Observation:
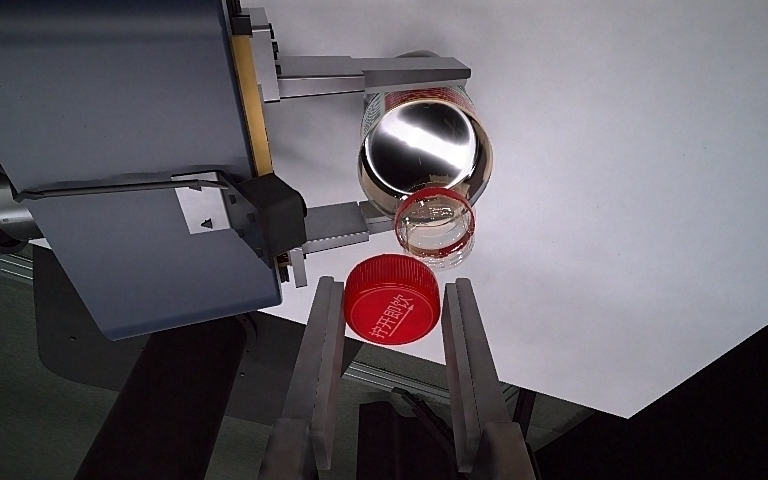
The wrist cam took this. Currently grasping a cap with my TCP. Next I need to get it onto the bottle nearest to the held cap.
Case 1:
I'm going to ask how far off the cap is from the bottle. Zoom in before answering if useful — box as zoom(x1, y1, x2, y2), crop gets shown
zoom(200, 110, 480, 390)
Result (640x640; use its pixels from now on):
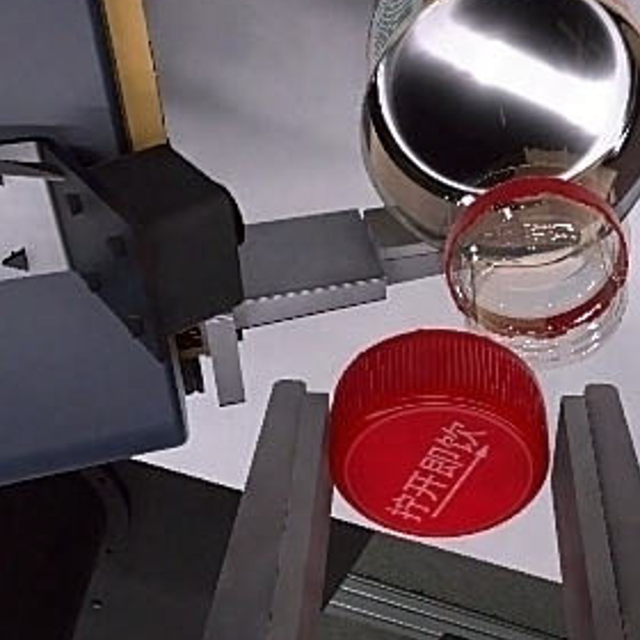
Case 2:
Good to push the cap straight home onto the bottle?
Not yet. Shift the cap 16.9 mm right. Then push it straight on.
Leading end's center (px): (438, 406)
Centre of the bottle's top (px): (543, 311)
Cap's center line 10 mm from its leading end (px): (438, 459)
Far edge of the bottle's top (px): (547, 372)
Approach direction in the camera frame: [-0.01, -0.61, 0.79]
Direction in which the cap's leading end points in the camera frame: [0.01, -0.62, 0.79]
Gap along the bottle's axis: 19.2 mm
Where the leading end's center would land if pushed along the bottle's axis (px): (435, 321)
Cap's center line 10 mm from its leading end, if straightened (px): (439, 459)
